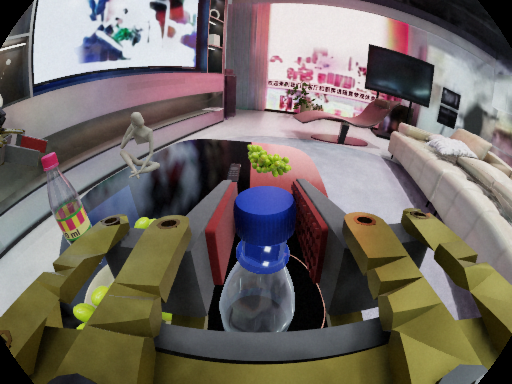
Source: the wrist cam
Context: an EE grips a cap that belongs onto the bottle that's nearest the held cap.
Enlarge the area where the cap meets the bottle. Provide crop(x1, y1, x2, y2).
crop(220, 180, 320, 280)
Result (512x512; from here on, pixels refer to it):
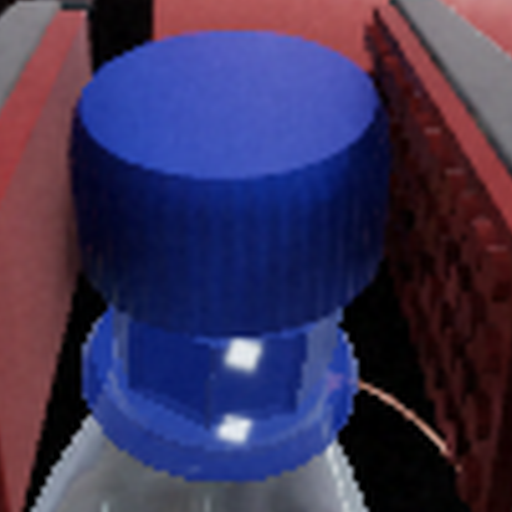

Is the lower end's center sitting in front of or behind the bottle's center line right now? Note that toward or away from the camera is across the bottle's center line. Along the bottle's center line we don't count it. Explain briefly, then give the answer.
Lower end at (231, 235), bottle at (230, 262)
Gap along the axis ≈ 6.2 mm
Pushed straight on, it lands at (226, 281)
Its miss has a component of 18.8 px toward the viewer
Scale that way ≈ 6.45 px/mm
Offset = 18.8 / 6.45 = 2.9 mm
Answer: In front

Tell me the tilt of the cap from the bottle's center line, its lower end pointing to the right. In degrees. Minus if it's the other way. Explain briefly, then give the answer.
Lower end at (231, 235)
10 mm back along its center line: (229, 150)
If it were straight, that would be at (238, 154)
The difference has a component of 9.5 px to the left
At about 10.68 px/mm, that's 9.5 / 10.68 = 0.9 mm
Its tail end leans asin(0.9 / 10) = 5° that way, so its lower end points to the right
Answer: 5

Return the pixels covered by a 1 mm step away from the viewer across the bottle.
6.3

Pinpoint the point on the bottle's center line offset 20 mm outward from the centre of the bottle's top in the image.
(244, 104)

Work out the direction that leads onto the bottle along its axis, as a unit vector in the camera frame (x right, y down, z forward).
[-0.04, 0.86, 0.51]

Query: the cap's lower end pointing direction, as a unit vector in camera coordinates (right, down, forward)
[0.04, 0.89, 0.46]

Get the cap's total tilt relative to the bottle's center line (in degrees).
6
